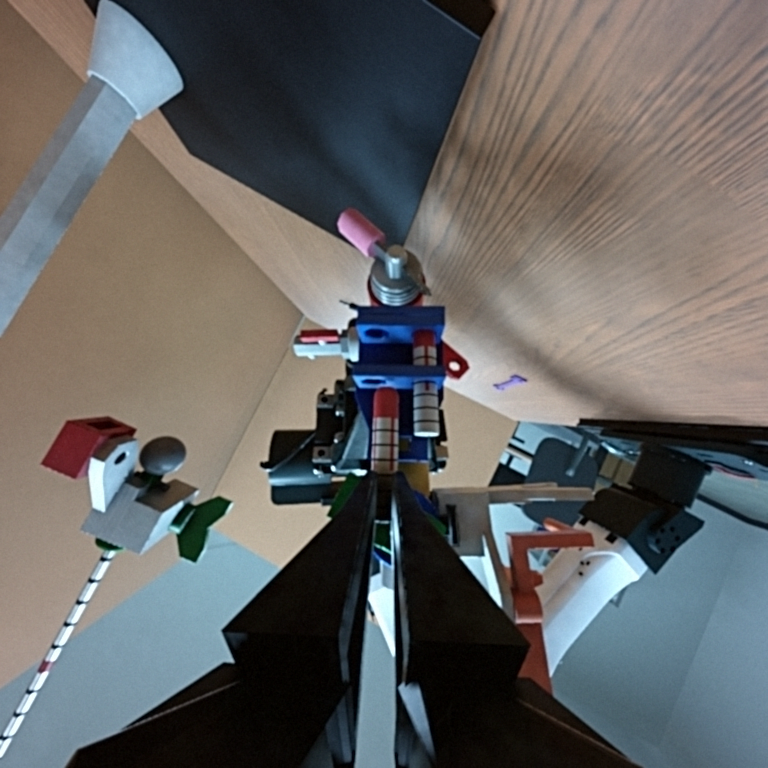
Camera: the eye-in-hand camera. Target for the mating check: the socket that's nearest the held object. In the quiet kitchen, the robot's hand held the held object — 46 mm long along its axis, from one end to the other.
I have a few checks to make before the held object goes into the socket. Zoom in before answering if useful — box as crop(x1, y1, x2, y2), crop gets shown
crop(330, 350, 470, 490)
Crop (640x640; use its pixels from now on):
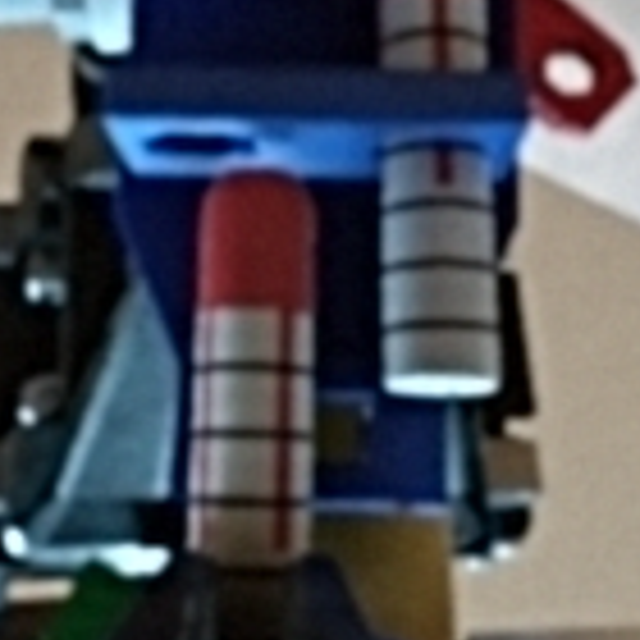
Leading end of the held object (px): [259, 173]
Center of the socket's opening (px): [202, 146]

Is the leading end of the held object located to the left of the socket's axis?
No

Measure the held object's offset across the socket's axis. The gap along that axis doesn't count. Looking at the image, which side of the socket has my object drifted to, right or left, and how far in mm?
Right, 5 mm
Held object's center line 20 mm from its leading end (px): [252, 418]
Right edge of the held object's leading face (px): [306, 175]
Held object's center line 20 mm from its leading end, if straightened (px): [254, 418]
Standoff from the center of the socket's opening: 4 mm
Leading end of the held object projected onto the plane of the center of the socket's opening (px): [260, 132]

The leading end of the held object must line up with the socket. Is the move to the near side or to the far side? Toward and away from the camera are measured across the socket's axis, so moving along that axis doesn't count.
Far side

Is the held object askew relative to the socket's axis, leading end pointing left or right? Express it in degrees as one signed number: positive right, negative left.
0
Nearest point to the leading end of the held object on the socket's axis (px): [201, 186]
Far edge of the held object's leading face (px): [258, 184]
